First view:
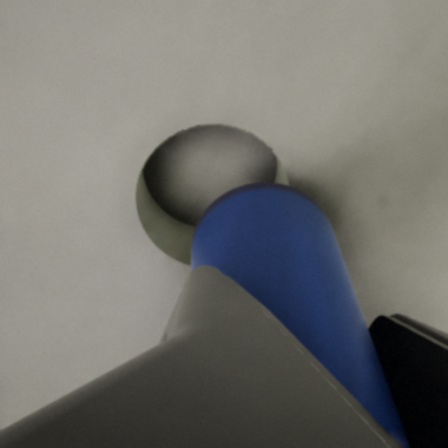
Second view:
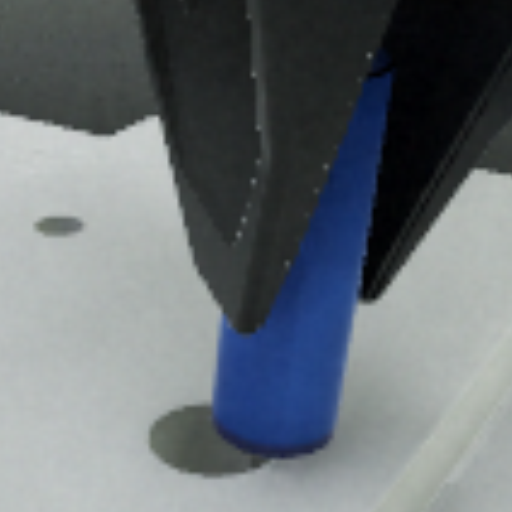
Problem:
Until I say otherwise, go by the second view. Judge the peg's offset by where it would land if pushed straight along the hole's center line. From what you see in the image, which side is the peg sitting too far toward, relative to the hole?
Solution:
The right

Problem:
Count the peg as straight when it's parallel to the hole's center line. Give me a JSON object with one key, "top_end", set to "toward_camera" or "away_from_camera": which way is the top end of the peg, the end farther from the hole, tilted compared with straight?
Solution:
{"top_end": "toward_camera"}

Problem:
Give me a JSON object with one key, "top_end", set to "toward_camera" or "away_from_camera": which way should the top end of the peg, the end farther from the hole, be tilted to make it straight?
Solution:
{"top_end": "away_from_camera"}

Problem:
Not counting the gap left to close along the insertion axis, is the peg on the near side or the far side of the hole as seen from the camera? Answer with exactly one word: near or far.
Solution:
far

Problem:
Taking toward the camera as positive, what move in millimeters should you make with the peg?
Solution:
1.0 mm

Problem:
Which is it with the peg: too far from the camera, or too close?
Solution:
Too far from the camera, 1.0 mm.

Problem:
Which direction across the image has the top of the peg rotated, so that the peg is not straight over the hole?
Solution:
Right

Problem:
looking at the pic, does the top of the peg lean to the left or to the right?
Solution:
right
